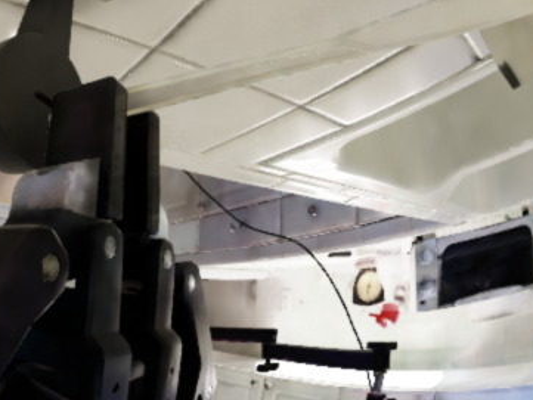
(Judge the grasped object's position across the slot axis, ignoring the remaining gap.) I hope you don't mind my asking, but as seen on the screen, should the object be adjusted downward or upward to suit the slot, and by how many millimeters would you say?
Upward, 6.9 mm

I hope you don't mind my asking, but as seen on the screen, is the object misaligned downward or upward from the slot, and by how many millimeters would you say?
Downward, 6.9 mm

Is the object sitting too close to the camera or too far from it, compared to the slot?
Too close

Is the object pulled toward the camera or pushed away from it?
pulled

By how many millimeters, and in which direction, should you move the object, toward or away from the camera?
2.6 mm away from the camera
